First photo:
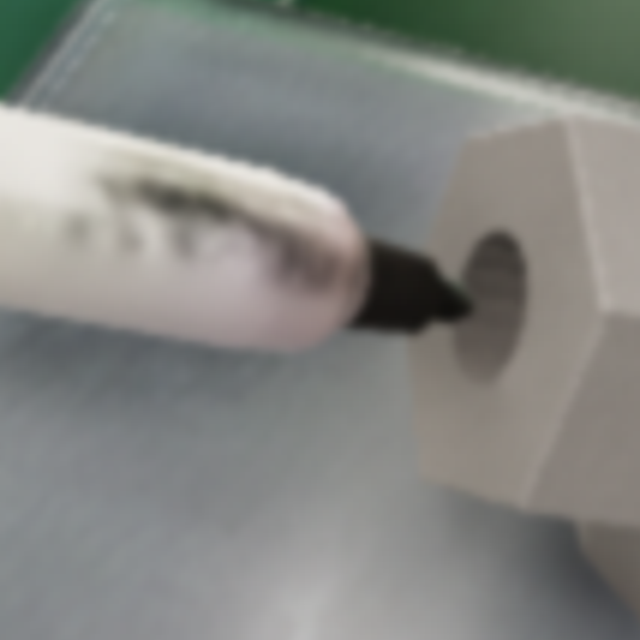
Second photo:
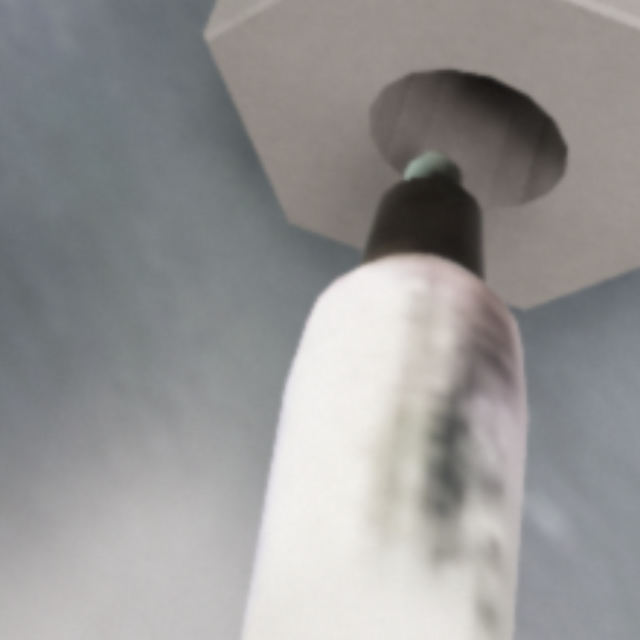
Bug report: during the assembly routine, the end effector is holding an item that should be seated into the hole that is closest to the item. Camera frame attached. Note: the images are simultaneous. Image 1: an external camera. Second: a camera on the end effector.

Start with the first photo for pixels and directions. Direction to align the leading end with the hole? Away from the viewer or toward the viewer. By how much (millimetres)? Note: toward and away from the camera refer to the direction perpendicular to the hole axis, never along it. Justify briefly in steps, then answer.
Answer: The first photo: leading end at [468, 305], hole at [488, 307]
The second photo: leading end at [436, 160], hole at [467, 141]
Let g be the gap along the axis, d the offset away from the first photo's camera, and s the offset downward in the first photo
s ≈ 0.1 mm
In the first photo it looks 1.9 mm out along the axis: 0.9 g + 0.44 d = 1.9
In the second photo it looks -1.9 mm across the axis (right is positive): -0.63 d + 0.77 s = -1.9
Solving: g = 0.6 mm, d = 3.1 mm
Final answer: Toward, 3.1 mm
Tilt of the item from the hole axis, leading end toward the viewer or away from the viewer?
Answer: Away
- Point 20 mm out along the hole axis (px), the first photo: [294, 274]
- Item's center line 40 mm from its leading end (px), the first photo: [107, 228]
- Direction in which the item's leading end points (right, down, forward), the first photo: [0.88, 0.20, 0.44]
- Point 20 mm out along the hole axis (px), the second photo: [402, 357]
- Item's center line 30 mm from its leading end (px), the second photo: [400, 456]
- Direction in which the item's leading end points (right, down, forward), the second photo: [0.05, -0.74, 0.67]
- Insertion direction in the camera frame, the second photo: [0.21, -0.83, 0.52]
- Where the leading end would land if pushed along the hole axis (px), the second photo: [438, 154]
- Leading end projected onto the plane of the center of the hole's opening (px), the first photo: [473, 306]
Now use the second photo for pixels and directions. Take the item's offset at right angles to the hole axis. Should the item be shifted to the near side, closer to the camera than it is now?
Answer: Yes
